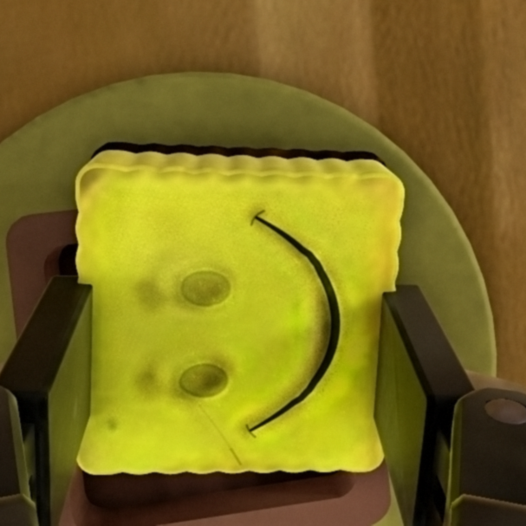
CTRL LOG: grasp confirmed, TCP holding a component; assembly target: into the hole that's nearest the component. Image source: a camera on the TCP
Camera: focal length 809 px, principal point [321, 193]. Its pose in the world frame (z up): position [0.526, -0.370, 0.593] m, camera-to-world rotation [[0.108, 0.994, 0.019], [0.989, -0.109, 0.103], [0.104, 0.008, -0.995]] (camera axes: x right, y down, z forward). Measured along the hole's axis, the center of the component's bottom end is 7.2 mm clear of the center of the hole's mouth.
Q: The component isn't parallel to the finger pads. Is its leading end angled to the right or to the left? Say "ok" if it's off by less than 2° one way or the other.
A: ok

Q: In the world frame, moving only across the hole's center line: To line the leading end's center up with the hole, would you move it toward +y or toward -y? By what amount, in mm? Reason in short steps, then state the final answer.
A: Move to the right ≈ -6.4 mm, along [0.11, 0.99, 0.00]
Move toward the bottom of the picture ≈ 17.4 mm, along [0.99, -0.11, 0.00]
y: -6.4 × 0.99 + 17.4 × -0.11 = -8.2 mm
Answer: 8.2 mm -y

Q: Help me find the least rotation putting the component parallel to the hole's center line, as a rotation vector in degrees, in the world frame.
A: [0, -11, 0]

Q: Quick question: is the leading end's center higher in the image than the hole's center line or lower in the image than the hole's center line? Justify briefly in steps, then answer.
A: Leading end at [237, 287], hole at [203, 374]
Gap along the axis ≈ 7.2 mm
Pushed straight in, it lands at [237, 282]
Its miss has a component of 90.9 px toward the top of the picture
Scale that way ≈ 5.23 px/mm
Offset = 90.9 / 5.23 = 17.4 mm
Answer: higher

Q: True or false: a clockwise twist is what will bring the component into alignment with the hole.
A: False

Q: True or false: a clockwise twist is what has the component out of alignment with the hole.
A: True

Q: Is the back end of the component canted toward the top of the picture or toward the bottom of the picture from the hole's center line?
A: down

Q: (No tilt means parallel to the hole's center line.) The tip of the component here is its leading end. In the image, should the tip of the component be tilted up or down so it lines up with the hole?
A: down

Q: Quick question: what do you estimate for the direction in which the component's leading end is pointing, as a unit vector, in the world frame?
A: [-0.18, 0.01, -0.98]
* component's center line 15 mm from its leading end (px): [238, 314]
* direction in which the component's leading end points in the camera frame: [-0.11, -0.19, 0.97]
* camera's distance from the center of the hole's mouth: 16.0 cm
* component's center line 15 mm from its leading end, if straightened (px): [237, 298]
